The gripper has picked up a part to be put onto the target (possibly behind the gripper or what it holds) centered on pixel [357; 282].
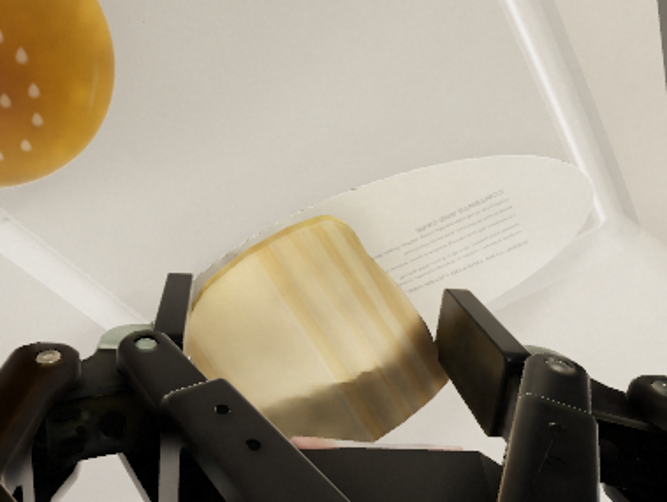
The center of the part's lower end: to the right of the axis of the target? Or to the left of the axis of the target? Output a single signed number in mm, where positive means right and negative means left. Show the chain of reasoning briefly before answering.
Leading end at (309, 340), target at (357, 282)
Gap along the axis ≈ 19.5 mm
Pushed straight on, it lands at (300, 293)
Its miss has a component of 58.3 px left
Scale that way ≈ 3.12 px/mm
Offset = 58.3 / 3.12 = 18.7 mm
So: -18.7

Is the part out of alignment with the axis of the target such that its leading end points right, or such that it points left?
Left

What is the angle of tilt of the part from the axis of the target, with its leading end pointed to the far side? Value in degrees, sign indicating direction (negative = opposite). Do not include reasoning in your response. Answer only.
+25
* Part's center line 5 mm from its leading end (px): (311, 347)
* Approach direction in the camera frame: [-0.02, -0.58, 0.82]
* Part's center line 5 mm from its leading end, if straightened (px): (311, 354)
